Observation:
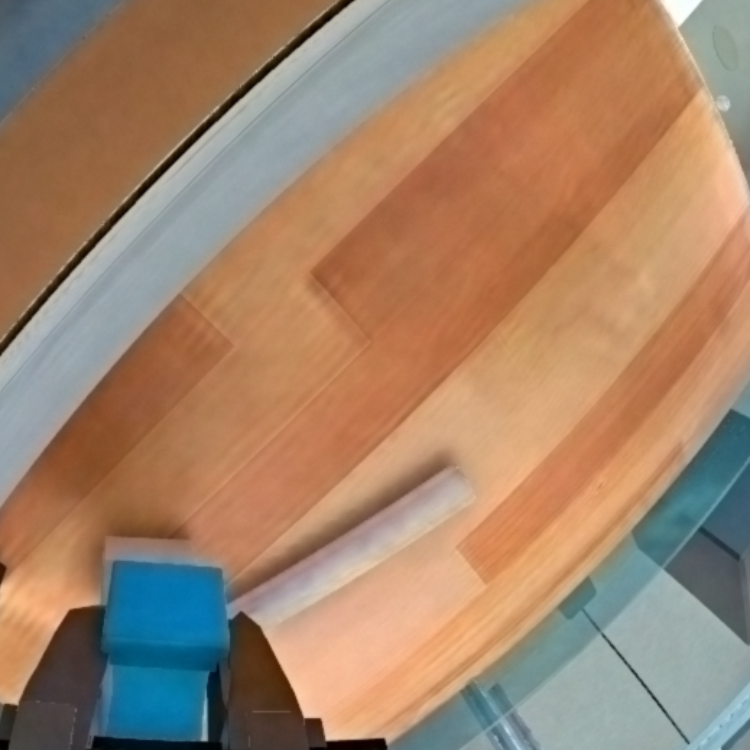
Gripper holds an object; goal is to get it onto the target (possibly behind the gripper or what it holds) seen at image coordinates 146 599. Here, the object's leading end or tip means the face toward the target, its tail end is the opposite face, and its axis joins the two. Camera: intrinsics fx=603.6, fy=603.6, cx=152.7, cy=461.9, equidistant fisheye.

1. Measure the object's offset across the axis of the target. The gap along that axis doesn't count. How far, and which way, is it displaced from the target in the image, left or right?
2.2 mm right
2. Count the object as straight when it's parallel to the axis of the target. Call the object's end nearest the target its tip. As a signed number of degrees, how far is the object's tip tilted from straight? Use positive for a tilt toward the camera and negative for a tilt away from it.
+5°
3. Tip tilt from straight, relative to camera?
5° toward the camera.
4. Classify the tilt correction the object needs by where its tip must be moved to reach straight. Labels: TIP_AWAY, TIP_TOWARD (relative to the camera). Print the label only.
TIP_AWAY
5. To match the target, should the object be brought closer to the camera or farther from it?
Farther
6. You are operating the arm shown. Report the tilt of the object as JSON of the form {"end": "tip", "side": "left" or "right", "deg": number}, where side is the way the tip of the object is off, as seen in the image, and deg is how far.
{"end": "tip", "side": "right", "deg": 6}
